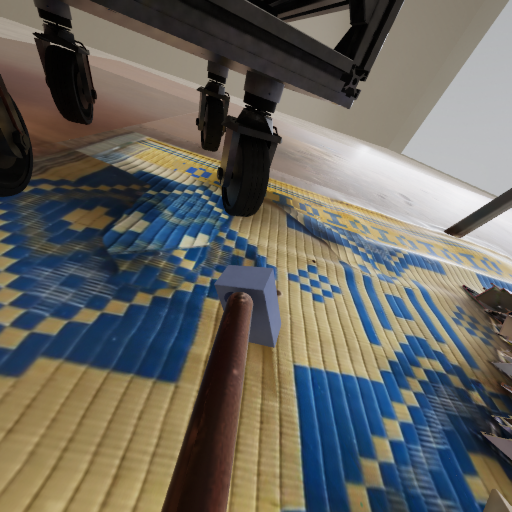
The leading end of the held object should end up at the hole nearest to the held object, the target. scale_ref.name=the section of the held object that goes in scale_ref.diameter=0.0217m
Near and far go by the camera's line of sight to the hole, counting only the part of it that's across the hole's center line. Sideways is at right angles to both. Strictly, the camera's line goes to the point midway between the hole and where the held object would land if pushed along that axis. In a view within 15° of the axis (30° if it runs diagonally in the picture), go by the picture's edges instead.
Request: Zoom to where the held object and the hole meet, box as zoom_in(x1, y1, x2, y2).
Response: zoom_in(160, 240, 340, 420)
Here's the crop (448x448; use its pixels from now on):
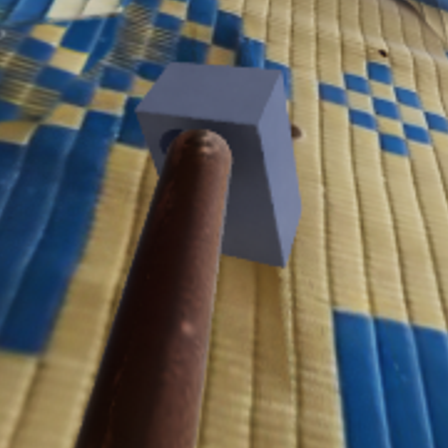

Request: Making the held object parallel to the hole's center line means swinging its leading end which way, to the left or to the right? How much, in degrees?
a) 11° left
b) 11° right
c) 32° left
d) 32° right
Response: b

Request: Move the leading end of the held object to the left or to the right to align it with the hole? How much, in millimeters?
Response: 3.2 mm left

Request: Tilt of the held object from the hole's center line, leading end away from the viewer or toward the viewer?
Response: Away

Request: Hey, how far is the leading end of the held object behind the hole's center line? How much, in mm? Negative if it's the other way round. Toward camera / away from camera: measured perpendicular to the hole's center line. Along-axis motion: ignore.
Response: -17.2

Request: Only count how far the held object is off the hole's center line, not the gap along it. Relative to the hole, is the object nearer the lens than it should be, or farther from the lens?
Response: Nearer

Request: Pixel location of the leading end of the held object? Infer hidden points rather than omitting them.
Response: (200,152)

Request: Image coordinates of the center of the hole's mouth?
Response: (189,153)

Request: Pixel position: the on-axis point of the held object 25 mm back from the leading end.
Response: (188,209)

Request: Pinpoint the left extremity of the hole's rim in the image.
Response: (160,137)

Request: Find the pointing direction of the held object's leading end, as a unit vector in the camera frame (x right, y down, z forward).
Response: [0.08, -0.45, 0.89]

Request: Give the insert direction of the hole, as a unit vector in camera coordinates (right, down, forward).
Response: [0.33, -0.55, 0.77]

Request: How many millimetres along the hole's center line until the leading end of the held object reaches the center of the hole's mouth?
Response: 10.2 mm
